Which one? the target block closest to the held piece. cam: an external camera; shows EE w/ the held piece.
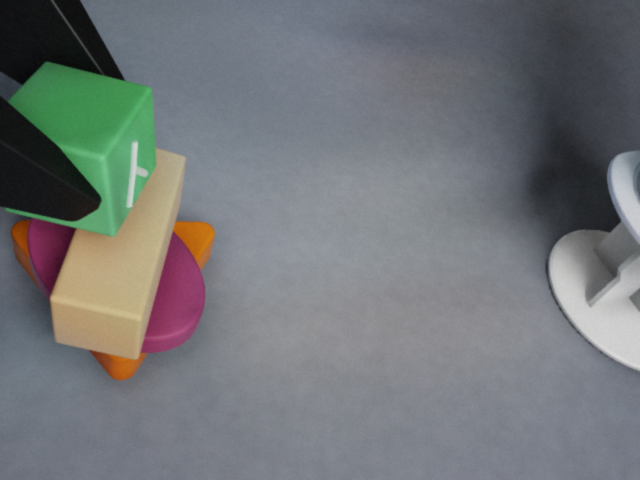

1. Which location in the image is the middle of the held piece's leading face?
(86, 187)

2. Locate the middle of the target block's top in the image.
(125, 216)

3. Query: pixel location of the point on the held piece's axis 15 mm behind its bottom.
(78, 142)

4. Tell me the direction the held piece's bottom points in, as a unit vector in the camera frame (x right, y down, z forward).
[-0.15, 0.67, 0.73]

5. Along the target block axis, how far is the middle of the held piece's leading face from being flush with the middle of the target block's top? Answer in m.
0.0037 m

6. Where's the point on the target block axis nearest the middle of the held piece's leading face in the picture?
(125, 206)

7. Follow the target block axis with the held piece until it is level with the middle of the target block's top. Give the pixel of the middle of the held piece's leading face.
(86, 196)

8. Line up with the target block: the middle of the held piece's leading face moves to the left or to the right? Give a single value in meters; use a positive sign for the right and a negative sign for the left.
0.0098

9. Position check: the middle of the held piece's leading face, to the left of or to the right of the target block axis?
Left

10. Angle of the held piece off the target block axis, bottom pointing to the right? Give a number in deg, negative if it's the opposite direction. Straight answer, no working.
6.1

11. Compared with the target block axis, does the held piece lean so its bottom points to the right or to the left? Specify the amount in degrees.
6.1° right

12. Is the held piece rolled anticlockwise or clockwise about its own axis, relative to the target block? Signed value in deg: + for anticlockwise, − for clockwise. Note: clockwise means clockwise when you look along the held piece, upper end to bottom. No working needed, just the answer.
-9.0

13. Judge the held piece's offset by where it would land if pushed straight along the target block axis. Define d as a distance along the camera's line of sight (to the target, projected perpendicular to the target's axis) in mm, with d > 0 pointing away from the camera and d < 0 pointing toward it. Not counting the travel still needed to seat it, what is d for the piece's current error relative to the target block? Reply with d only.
6.4

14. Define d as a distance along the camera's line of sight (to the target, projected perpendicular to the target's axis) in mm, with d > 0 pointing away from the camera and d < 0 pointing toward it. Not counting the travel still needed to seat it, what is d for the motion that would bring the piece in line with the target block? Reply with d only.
-6.4

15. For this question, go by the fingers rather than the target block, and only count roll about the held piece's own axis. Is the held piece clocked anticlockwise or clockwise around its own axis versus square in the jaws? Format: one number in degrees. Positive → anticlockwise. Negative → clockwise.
-7.4

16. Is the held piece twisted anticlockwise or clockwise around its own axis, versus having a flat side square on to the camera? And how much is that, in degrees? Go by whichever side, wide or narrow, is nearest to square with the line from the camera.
31.4° clockwise

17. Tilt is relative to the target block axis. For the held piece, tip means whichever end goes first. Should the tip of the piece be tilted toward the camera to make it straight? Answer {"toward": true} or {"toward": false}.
{"toward": false}

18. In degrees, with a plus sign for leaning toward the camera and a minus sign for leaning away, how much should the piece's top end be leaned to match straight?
+4.8°

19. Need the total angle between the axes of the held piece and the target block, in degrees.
7.8
